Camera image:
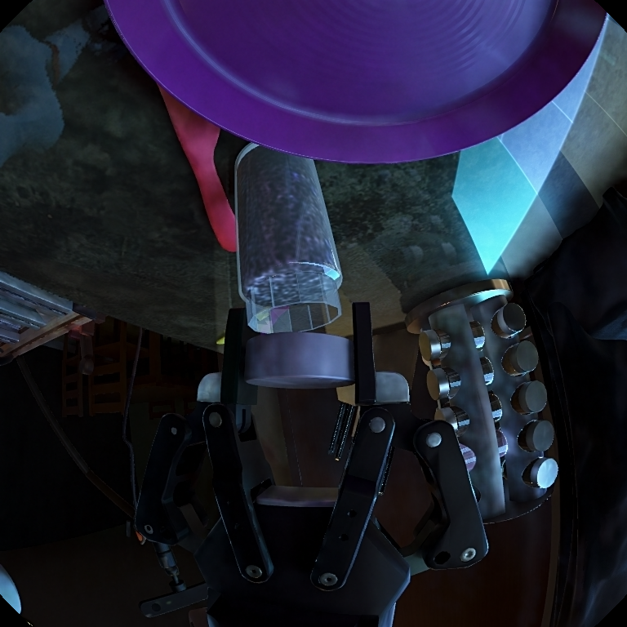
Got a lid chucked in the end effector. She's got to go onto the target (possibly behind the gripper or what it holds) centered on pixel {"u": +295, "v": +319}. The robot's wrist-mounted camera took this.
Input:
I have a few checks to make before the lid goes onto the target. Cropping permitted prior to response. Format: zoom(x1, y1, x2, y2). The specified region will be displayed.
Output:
zoom(190, 240, 380, 430)
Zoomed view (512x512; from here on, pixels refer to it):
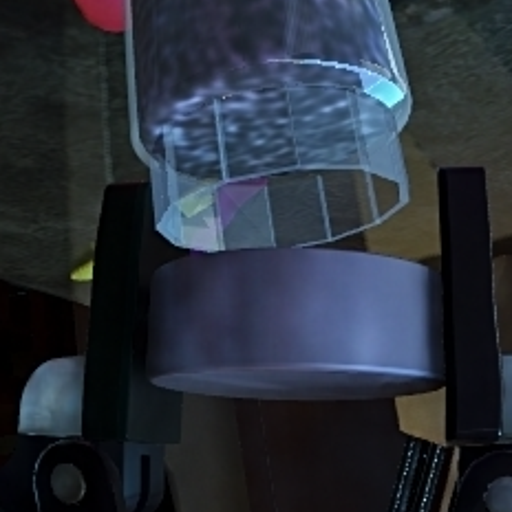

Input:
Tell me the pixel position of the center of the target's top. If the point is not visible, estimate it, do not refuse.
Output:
(285, 215)

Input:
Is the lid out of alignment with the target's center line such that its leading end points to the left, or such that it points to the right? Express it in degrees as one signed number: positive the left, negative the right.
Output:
-9.7

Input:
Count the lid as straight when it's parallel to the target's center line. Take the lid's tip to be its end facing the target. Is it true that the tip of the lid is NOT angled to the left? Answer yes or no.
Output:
yes

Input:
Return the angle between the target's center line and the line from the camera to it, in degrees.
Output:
71.6

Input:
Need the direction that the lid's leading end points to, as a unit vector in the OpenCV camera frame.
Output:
[0.01, -0.94, 0.34]

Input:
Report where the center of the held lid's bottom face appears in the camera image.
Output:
(298, 286)

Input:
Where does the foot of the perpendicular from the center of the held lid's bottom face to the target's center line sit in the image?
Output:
(295, 279)

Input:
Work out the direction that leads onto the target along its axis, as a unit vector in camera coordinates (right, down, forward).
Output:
[-0.16, -0.93, 0.33]

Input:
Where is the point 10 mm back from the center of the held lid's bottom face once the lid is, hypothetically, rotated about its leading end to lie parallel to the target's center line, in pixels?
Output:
(309, 353)

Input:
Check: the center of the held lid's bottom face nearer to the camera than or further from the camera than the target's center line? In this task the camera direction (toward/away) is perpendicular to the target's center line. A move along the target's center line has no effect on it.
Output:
further

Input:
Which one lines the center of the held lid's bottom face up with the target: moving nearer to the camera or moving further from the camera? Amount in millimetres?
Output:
4.9 mm nearer

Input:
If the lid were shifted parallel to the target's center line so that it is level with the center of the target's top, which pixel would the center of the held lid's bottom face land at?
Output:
(289, 224)

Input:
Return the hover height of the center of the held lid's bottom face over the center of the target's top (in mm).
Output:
9.6
